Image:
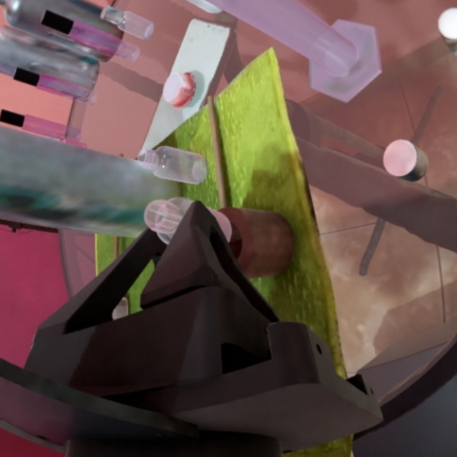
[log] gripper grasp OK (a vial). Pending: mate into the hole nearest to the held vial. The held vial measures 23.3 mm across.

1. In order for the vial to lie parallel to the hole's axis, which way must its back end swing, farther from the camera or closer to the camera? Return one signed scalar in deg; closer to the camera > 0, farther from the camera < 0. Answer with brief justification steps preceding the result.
If it were straight, the vial would be seen about 48° from end-on
It's seen about 28° from end-on
Its back end leans 48 - 28 = 20° closer to the camera, so its leading end points farther from the camera
Answer: -20
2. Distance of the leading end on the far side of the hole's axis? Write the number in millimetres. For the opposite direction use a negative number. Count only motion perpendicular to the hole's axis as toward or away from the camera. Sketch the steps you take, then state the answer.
Leading end at [213, 233], hole at [225, 243]
Gap along the axis ≈ 6.7 mm
Pushed straight in, it lands at [222, 233]
Its miss has a component of 3.5 px farther from the camera
Scale that way ≈ 1.3 px/mm
Offset = 3.5 / 1.3 = 2.7 mm
Answer: 2.7
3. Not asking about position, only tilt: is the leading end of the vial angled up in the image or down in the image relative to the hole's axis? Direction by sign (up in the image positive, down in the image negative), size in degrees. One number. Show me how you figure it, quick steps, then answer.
Leading end at [213, 233]
50 mm back along its center line: [158, 215]
If it were straight, that would be at [130, 226]
The difference has a component of 12.9 px up in the image
At about 2.29 px/mm, that's 12.9 / 2.29 = 5.6 mm
Its back end leans asin(5.6 / 50) = 6° that way, so its leading end points down in the image
Answer: -6
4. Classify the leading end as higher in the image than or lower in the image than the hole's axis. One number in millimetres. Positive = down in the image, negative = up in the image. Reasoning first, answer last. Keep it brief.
Leading end at [213, 233], hole at [225, 243]
Gap along the axis ≈ 6.7 mm
Pushed straight in, it lands at [222, 233]
Its miss has a component of 10.0 px up in the image
Scale that way ≈ 1.82 px/mm
Offset = 10.0 / 1.82 = 5.5 mm
Answer: -5.5
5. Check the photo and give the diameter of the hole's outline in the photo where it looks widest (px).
44 px
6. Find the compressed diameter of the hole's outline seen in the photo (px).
32 px
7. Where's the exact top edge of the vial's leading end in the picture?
[215, 212]
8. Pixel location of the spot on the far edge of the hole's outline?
[210, 242]
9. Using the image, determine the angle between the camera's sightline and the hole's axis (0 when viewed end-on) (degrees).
46°
